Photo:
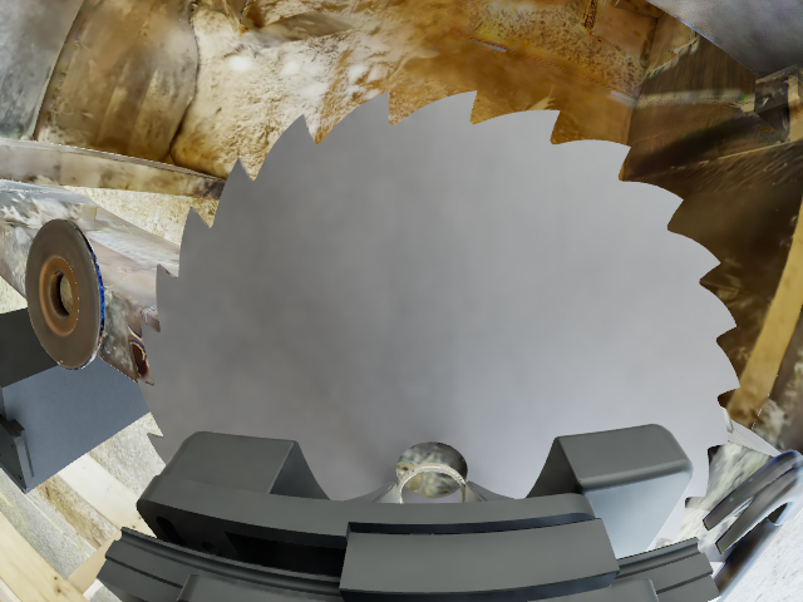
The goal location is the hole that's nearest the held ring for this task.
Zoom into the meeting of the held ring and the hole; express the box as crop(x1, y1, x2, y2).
crop(340, 400, 500, 560)
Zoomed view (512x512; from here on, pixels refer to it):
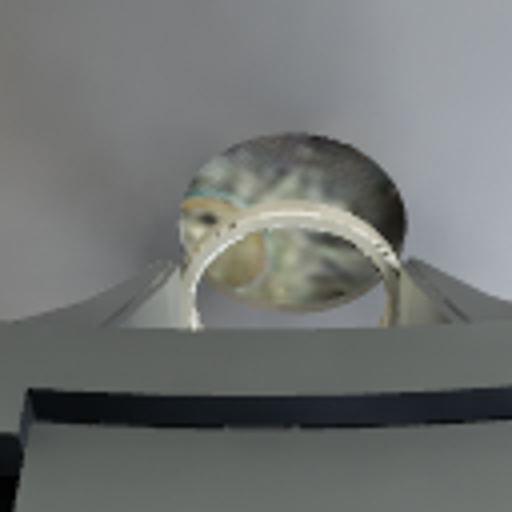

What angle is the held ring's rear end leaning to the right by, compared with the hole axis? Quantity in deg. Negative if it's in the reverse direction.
2

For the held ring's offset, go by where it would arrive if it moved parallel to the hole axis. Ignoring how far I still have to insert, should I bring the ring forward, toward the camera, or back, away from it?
I should bring it forward.

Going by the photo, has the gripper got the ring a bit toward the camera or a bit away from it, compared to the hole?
A bit away from the camera, 8.0 mm.
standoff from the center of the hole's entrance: 4.9 mm
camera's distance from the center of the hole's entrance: 16.8 cm
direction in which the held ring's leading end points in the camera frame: [0.07, -0.07, 0.99]
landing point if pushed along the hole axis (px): (291, 274)
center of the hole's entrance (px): (292, 228)
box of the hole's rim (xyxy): [179, 133, 406, 313]

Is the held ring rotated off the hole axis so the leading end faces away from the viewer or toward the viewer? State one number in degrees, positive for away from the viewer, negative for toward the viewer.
5
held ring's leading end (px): (289, 296)

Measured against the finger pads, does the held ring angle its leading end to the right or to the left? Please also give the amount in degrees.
Hard to tell from this view: somewhere between 7 deg left and 30 deg right. A closer look or another angle would help.
